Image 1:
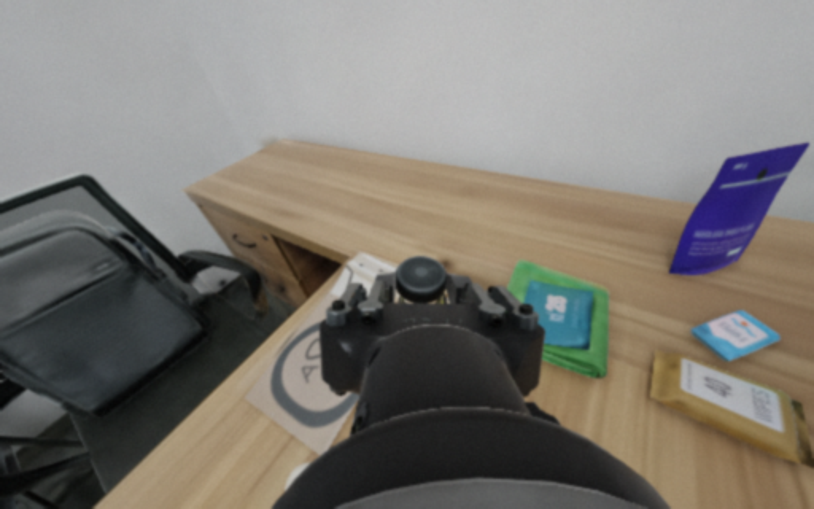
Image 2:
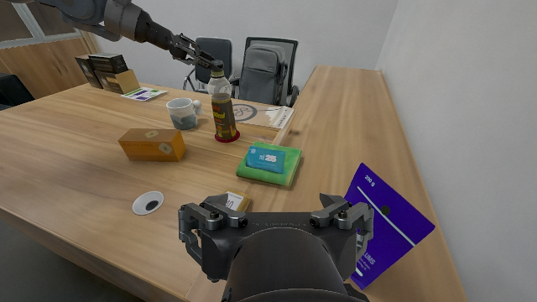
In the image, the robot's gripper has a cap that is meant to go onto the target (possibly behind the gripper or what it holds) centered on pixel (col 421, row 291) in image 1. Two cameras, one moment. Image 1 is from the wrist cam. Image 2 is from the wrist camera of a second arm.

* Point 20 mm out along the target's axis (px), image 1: [419, 275]
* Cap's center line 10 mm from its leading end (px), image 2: [216, 63]

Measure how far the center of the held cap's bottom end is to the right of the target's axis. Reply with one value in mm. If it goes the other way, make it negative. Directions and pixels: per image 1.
0.3

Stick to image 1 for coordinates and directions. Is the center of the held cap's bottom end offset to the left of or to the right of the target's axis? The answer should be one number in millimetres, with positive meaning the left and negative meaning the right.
-0.3
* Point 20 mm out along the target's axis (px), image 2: [216, 63]
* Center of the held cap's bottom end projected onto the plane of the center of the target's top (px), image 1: [421, 291]
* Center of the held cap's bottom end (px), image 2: [216, 66]
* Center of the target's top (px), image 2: [217, 70]
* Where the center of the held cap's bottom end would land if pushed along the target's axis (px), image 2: [217, 70]
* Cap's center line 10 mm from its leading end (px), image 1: [421, 274]
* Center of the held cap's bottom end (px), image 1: [420, 283]

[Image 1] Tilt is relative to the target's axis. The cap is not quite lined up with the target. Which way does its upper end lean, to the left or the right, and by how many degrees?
To the right, 7.2°

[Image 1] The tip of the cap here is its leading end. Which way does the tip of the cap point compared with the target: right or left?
Left
